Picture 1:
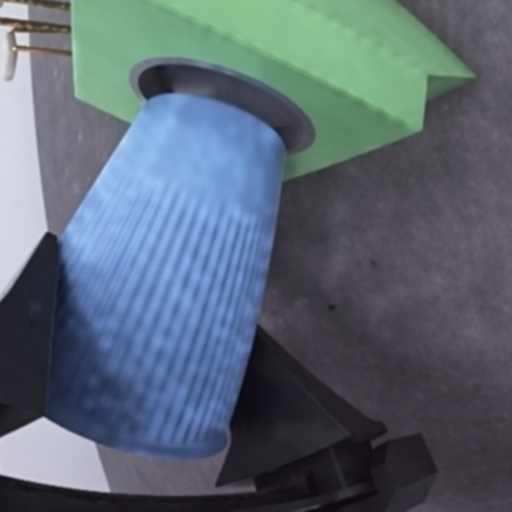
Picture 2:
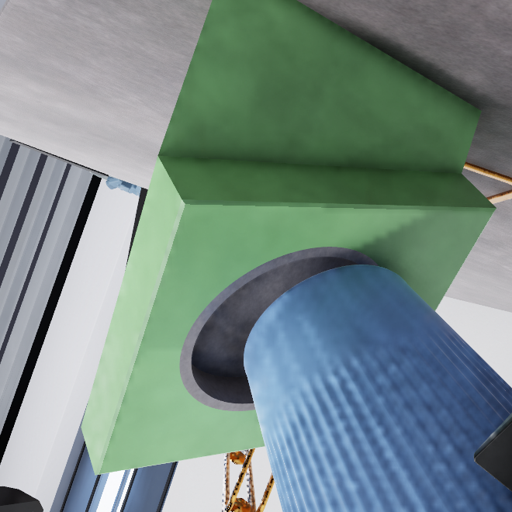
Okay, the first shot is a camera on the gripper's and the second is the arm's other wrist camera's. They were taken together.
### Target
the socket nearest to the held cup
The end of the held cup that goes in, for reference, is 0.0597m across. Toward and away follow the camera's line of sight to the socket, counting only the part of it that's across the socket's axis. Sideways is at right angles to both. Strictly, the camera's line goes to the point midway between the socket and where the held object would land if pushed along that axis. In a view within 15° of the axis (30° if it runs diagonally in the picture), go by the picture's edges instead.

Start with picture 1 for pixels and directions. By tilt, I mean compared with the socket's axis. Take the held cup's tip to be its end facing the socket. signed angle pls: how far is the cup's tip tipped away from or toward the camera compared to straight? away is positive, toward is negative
+3.3°

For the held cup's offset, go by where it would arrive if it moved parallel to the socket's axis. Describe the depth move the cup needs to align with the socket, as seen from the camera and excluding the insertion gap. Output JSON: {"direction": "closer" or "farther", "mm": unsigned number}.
{"direction": "closer", "mm": 12.8}

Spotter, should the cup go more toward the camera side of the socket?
Yes
